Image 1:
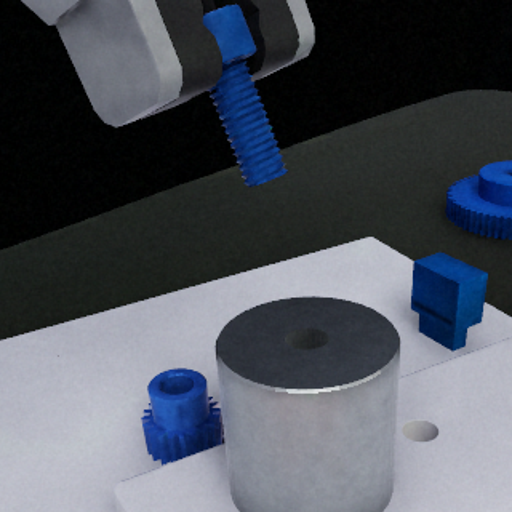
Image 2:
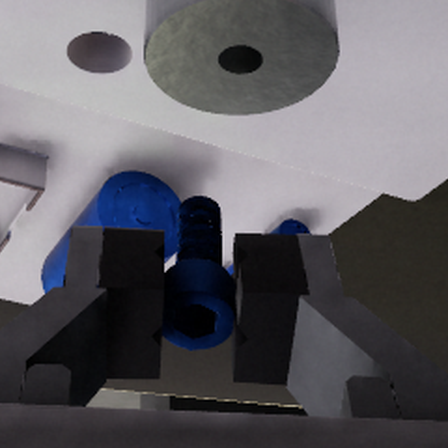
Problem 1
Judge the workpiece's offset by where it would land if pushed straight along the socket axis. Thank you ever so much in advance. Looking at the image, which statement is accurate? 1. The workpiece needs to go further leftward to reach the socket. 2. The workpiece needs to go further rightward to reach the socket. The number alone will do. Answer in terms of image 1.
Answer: 2

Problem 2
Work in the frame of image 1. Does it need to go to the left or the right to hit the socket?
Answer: right

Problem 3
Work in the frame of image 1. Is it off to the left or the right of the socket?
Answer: left

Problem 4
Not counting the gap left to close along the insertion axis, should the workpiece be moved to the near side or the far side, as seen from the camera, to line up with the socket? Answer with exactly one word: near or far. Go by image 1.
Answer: far

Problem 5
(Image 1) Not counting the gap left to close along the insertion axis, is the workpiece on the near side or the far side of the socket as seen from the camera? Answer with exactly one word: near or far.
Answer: near

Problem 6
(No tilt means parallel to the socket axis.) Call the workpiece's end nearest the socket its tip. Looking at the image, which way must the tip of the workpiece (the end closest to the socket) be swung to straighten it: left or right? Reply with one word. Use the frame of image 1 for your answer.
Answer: left

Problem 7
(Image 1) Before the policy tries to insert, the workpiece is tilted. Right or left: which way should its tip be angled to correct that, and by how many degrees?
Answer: Left, 19.3 degrees

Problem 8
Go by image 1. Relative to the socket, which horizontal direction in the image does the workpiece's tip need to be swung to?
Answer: Left

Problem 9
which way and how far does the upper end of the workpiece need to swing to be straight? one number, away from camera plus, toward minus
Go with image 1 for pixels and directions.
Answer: -12.9°
